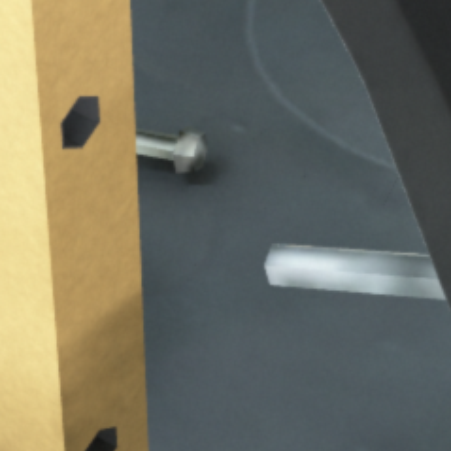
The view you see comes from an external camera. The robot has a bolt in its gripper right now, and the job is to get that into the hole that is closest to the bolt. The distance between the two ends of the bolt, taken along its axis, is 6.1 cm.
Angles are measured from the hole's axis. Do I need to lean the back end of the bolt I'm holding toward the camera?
No.
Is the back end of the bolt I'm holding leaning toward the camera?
Yes.
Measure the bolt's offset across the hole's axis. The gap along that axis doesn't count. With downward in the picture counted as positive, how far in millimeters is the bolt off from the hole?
+5 mm
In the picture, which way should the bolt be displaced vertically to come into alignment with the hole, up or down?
Up
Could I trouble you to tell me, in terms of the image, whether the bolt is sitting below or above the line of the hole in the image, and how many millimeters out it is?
Below, 5 mm
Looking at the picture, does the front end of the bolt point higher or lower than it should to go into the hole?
lower
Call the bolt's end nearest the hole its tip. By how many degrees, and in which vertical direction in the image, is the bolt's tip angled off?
18° down
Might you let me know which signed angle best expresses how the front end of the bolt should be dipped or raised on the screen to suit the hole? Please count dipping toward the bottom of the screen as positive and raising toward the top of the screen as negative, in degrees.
-18°
